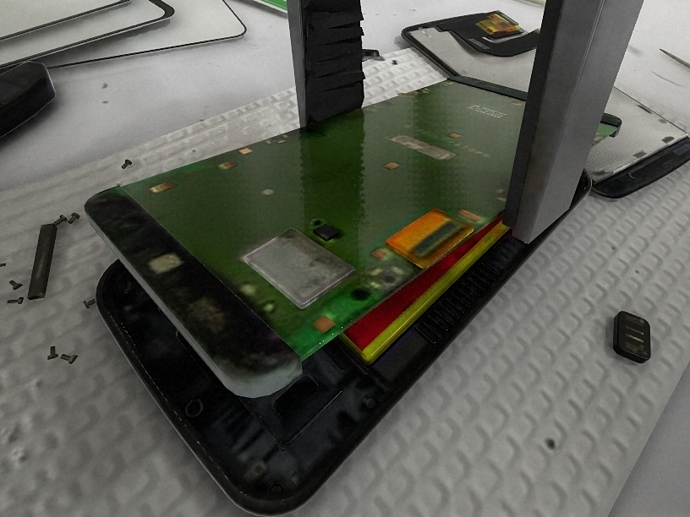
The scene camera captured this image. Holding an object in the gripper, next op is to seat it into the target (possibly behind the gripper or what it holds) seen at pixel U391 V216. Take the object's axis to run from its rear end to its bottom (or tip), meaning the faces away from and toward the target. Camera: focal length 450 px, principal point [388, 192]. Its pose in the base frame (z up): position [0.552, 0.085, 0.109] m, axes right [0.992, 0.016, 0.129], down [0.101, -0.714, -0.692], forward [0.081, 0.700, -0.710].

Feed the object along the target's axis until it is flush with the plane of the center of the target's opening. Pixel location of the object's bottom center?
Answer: [397, 211]
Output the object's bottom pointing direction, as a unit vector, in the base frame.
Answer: [0.10, -0.25, -0.96]
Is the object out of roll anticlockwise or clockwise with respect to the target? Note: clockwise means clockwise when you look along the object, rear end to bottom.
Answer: Clockwise
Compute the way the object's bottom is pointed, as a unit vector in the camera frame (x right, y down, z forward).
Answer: [-0.03, 0.86, 0.51]
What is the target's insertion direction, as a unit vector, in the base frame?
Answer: [0.00, 0.00, -1.00]
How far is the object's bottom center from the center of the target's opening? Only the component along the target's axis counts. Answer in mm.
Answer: 18.7 mm
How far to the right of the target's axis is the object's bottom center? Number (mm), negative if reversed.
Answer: +1.4
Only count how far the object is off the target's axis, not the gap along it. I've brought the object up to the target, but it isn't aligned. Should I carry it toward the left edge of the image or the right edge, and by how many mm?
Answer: The left edge, 1.4 mm
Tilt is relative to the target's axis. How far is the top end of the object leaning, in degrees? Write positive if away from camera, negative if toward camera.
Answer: +14°
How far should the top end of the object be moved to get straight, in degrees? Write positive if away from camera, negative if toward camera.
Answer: -14°
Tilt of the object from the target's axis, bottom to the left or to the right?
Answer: Right
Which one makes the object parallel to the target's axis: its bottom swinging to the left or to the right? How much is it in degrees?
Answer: Left, 8°
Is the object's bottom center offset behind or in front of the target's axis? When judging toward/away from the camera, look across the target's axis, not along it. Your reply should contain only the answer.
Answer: Behind
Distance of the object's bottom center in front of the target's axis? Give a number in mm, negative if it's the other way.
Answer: -2.5
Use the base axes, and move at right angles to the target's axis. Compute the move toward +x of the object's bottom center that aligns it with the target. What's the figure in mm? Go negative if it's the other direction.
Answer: -1.8
